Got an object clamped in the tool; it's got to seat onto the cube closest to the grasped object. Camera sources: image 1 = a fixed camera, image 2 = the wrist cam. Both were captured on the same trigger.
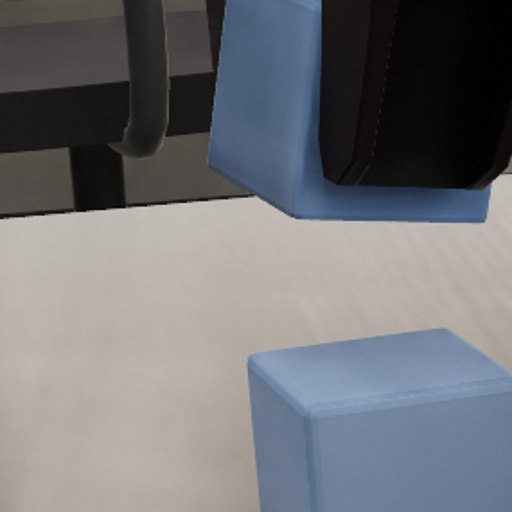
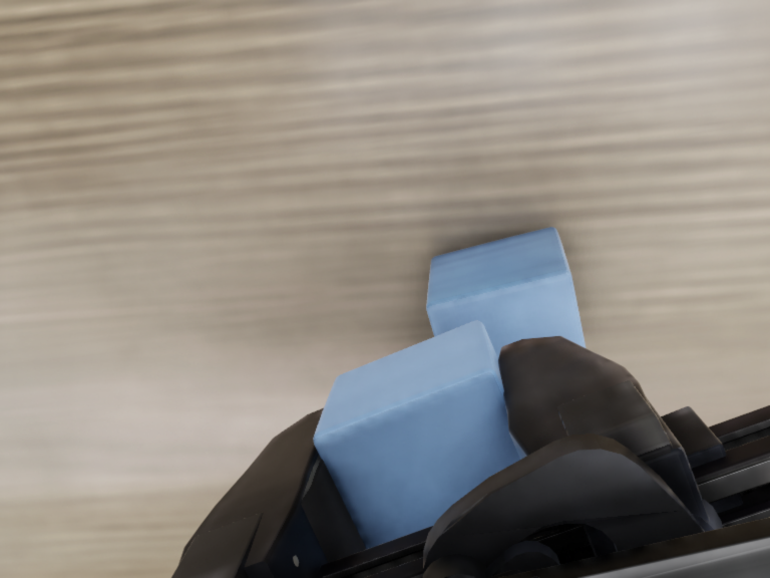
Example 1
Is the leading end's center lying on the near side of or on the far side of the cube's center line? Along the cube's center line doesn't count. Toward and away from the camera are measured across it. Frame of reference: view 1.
far side
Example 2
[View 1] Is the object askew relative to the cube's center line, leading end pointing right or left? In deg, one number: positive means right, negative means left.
-11
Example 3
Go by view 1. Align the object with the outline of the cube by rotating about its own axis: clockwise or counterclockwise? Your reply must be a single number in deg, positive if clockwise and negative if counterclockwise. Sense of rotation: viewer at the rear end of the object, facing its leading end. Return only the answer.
9
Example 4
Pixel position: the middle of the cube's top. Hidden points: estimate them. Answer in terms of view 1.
x=381, y=363
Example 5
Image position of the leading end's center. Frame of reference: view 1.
x=344, y=194
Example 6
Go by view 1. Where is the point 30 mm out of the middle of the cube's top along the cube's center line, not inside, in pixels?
x=368, y=133
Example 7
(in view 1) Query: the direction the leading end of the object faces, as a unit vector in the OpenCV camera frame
[-0.13, 0.95, 0.27]
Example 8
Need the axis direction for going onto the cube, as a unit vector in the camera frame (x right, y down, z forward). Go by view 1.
[0.06, 0.96, 0.27]
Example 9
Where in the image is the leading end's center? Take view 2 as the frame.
x=436, y=415
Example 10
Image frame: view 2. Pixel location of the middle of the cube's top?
x=511, y=351
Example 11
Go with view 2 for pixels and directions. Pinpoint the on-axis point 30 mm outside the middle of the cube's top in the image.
x=524, y=436
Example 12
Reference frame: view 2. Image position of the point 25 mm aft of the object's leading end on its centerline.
x=435, y=479
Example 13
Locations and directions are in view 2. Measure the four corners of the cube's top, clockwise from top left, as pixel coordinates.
x=423, y=305, x=571, y=271, x=596, y=396, x=458, y=423
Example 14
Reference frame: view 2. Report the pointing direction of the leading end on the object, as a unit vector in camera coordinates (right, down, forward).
[0.07, -0.23, 0.97]
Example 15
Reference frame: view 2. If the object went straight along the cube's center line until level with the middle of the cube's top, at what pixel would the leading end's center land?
x=438, y=363
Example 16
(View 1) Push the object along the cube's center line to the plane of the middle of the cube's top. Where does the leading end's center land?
x=352, y=335
